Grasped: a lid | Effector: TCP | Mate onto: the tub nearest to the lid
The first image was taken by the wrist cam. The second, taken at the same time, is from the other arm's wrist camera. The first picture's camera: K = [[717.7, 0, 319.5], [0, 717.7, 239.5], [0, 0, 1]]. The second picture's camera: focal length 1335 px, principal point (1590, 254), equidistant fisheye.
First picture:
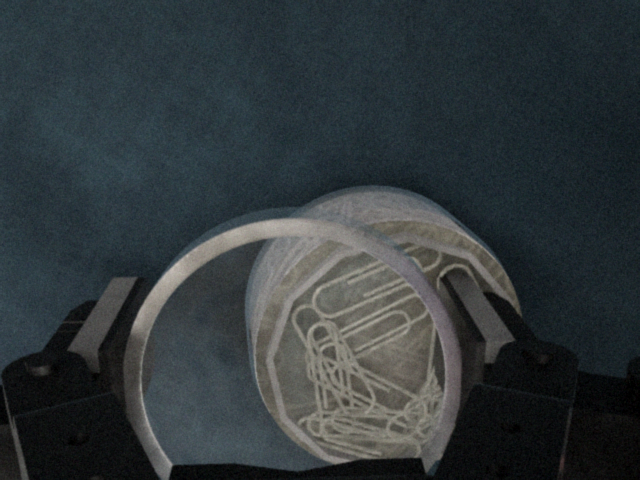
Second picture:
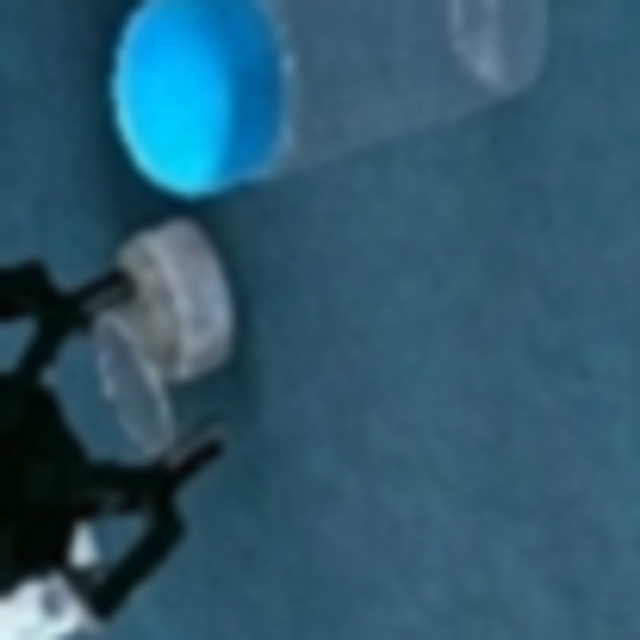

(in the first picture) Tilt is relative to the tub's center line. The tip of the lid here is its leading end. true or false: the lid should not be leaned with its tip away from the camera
true
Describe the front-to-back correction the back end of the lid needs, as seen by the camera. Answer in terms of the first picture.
Leaning away from the camera
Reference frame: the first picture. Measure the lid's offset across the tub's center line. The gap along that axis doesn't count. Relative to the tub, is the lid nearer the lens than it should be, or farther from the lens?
Nearer
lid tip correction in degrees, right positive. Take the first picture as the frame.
-3
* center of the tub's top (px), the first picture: (396, 360)
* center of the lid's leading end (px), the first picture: (294, 360)
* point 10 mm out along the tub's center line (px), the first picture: (408, 383)
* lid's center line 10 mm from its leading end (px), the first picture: (294, 381)
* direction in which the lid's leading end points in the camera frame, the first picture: [-0.05, -0.22, 0.97]
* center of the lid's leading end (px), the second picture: (151, 374)
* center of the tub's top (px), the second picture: (143, 315)
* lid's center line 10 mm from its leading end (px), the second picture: (134, 385)
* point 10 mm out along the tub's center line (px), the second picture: (125, 323)
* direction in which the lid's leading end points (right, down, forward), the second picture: [0.03, -0.38, 0.92]
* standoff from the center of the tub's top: 6.2 mm
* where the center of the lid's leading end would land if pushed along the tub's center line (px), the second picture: (162, 369)
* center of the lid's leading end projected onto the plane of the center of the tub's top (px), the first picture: (291, 346)
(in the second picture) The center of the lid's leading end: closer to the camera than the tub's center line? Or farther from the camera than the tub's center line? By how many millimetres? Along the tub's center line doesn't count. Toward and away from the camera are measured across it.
1.5 mm closer
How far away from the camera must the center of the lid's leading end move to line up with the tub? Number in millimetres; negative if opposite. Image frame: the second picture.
1.5
